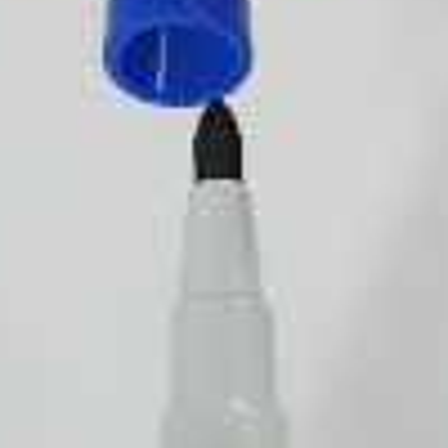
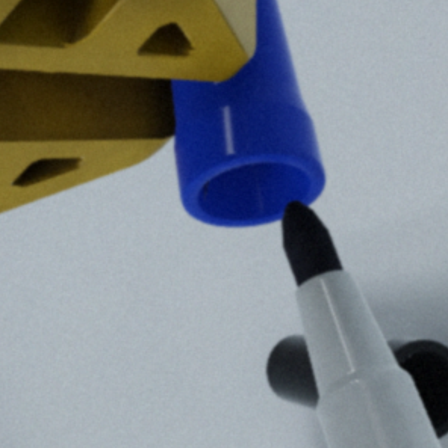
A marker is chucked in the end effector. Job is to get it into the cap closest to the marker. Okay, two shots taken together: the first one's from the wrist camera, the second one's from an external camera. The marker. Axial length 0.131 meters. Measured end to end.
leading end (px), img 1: (217, 100)
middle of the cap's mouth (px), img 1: (178, 64)
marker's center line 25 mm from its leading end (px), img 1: (222, 368)
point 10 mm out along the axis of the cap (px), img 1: (178, 158)
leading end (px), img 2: (292, 202)
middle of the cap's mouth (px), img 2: (254, 192)
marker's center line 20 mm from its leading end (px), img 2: (363, 393)
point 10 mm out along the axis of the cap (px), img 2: (271, 284)
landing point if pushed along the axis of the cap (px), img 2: (287, 177)
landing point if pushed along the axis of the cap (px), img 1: (216, 74)
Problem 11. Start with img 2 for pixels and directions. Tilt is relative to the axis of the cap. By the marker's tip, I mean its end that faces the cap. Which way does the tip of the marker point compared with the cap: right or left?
Left
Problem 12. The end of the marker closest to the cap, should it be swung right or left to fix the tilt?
It should be swung right.
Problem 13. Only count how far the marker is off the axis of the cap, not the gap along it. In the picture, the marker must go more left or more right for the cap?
More left
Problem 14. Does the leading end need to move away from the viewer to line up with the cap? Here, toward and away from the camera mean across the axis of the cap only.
yes
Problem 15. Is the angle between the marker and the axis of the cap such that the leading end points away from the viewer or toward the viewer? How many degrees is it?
toward, 7 degrees
